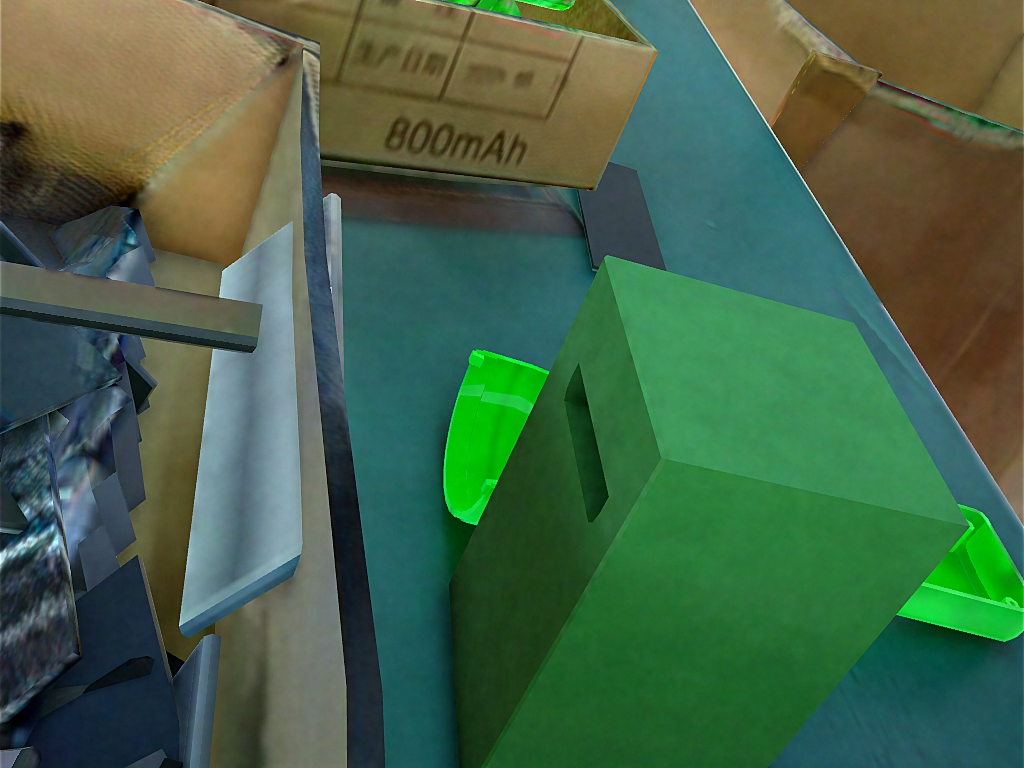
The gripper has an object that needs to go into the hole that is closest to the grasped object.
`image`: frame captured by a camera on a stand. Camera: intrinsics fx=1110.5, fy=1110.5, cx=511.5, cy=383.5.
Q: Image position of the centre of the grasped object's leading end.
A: [259, 328]
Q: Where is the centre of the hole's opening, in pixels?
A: [584, 441]
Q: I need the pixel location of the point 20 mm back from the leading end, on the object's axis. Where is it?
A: [127, 307]
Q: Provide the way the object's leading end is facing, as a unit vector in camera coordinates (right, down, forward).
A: [0.96, 0.15, 0.23]
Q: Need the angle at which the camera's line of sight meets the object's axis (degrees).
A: 90
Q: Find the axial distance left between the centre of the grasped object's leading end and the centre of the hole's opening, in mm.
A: 59
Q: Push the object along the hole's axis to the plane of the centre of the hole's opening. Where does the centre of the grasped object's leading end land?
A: [601, 408]
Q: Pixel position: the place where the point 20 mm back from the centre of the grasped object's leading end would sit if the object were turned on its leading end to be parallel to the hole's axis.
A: [128, 298]
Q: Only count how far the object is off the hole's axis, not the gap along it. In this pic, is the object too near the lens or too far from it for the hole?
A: Too near
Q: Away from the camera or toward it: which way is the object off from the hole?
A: toward
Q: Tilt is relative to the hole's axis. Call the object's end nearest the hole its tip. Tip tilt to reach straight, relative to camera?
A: 3° away from the camera.
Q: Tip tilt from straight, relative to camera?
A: 3° toward the camera.
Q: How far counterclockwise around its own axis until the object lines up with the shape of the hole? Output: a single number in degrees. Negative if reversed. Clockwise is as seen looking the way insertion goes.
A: -26
